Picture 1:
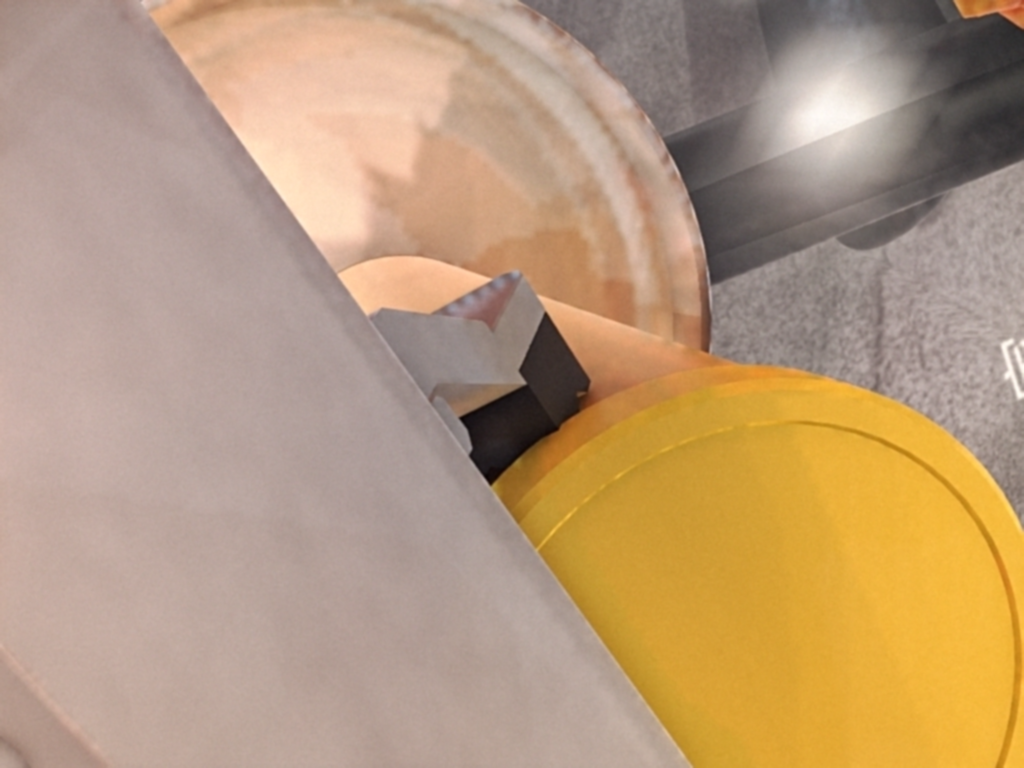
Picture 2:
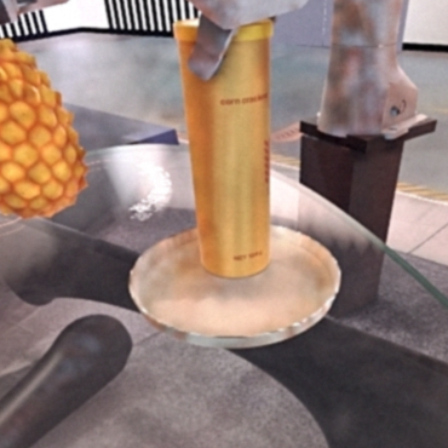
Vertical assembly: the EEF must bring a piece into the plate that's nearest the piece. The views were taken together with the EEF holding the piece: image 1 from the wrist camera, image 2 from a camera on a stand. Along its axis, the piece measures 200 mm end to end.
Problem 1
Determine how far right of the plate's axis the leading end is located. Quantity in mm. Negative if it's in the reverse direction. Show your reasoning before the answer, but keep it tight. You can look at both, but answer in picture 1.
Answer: Leading end at [401, 383], plate at [360, 348]
Gap along the axis ≈ 1.0 mm
Pushed straight in, it lands at [400, 382]
Its miss has a component of 39.0 px right
Scale that way ≈ 3.76 px/mm
Offset = 39.0 / 3.76 = 10.4 mm
Answer: 10.4
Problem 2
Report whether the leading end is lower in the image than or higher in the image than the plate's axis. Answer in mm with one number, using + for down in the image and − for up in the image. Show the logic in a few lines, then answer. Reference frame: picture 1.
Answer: Leading end at [401, 383], plate at [360, 348]
Gap along the axis ≈ 1.0 mm
Pushed straight in, it lands at [400, 382]
Its miss has a component of 35.9 px down in the image
Scale that way ≈ 3.74 px/mm
Offset = 35.9 / 3.74 = 9.6 mm
Answer: 9.6
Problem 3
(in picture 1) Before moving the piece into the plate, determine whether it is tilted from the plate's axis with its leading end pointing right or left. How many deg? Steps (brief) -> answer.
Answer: Leading end at [401, 383]
50 mm back along its center line: [441, 421]
If it were straight, that would be at [440, 421]
The difference has a component of 1.0 px right
At about 4.38 px/mm, that's 1.0 / 4.38 = 0.2 mm
Its rear end leans asin(0.2 / 50) = 0° that way
Answer: 0°
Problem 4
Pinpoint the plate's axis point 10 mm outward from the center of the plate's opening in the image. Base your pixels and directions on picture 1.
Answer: [366, 354]
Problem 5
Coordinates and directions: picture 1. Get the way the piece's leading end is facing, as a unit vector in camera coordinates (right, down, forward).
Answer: [-0.27, -0.17, 0.95]
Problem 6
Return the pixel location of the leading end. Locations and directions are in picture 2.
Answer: [236, 260]
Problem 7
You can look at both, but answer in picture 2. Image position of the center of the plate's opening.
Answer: [234, 269]
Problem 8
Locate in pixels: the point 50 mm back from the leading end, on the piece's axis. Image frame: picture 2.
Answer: [233, 213]
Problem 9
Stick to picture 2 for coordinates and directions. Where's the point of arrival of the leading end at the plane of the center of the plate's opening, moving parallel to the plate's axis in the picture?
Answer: [236, 261]
